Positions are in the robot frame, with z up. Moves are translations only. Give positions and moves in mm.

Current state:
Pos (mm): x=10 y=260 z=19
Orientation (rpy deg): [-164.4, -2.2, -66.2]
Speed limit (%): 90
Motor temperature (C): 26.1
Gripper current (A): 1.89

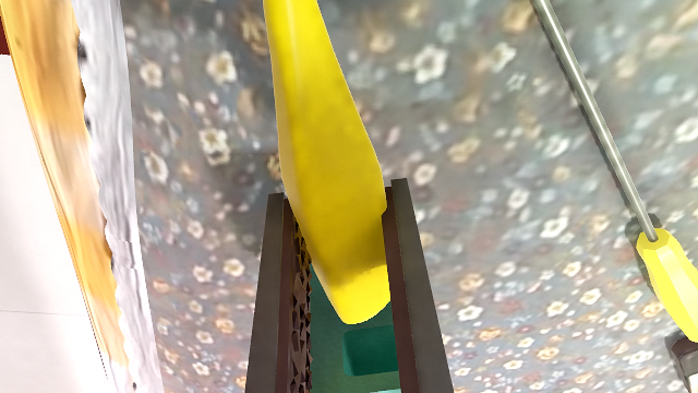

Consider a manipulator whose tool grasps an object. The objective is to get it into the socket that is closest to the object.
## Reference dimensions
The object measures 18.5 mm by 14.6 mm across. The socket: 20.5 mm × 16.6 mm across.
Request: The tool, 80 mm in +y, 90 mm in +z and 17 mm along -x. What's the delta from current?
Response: x=-17 y=80 z=90
